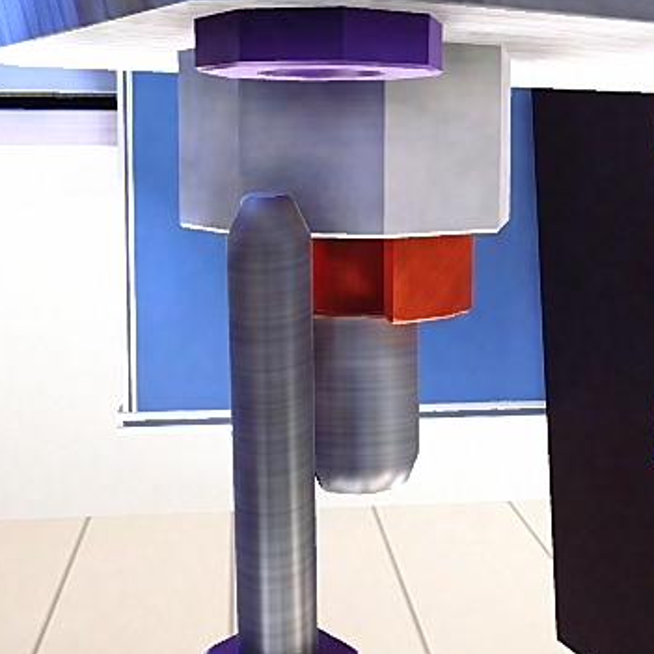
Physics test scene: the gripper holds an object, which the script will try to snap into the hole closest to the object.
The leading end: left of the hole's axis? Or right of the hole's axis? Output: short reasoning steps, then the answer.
Leading end at x=268, y=194, hole at x=321, y=73
Gap along the axis ≈ 9.6 mm
Pushed straight in, it lands at x=267, y=75
Its miss has a component of 54.0 px left
Scale that way ≈ 12.64 px/mm
Offset = 54.0 / 12.64 = 4.3 mm
Final answer: left
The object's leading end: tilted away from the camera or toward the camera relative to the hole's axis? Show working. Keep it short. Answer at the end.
Leading end at x=268, y=194
30 mm back along its center line: x=275, y=539
If it were straight, that would be at x=270, y=552
The difference has a component of 11.9 px away from the camera
At about 4.39 px/mm, that's 11.9 / 4.39 = 2.7 mm
Its rear end leans asin(2.7 / 30) = 5° that way, so its leading end points toward the camera
Final answer: toward
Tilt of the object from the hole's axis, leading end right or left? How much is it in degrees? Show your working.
Leading end at x=268, y=194
30 mm back along its center line: x=275, y=539
If it were straight, that would be at x=270, y=552
The difference has a component of 4.9 px right
At about 11.84 px/mm, that's 4.9 / 11.84 = 0.4 mm
Its rear end leans asin(0.4 / 30) = 1° that way, so its leading end points left
Final answer: left, 1°
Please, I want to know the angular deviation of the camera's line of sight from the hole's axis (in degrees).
86°
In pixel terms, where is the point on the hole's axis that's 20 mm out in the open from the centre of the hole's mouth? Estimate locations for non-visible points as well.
x=321, y=327
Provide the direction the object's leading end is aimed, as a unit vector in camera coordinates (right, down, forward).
[0.00, -0.99, -0.17]
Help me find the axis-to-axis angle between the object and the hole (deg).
5°
